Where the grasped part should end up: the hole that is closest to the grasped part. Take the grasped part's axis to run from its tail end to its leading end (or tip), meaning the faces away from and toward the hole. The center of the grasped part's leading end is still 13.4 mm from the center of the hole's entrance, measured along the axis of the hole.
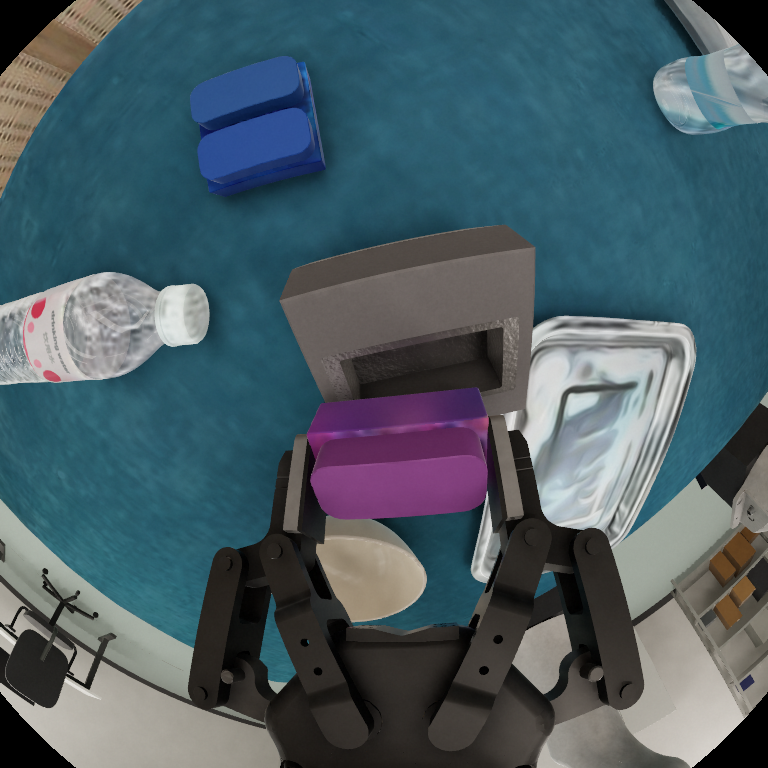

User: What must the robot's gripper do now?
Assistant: Swing the grasped part's tail end 4 deg to the right and 15 deg away from the viewer, pivoting on its leading end. Turn it 4 deg anticlockwise, as seen from its tail end. Shift the grasped part 13.9 mm to the right and 12.9 mm toward the viewer. Then guide it straight in.

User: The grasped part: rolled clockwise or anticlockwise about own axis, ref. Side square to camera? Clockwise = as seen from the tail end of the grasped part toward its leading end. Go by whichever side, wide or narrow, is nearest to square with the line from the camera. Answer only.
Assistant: Anticlockwise

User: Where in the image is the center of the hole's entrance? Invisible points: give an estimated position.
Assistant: (427, 375)

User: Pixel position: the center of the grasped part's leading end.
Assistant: (402, 427)

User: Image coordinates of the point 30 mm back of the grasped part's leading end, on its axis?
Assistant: (401, 479)

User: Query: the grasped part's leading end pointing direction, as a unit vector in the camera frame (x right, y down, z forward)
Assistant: [0.05, -0.47, 0.88]

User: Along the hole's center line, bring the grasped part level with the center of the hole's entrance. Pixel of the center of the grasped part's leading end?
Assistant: (399, 403)

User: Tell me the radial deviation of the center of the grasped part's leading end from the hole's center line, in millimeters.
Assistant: 19.0 mm
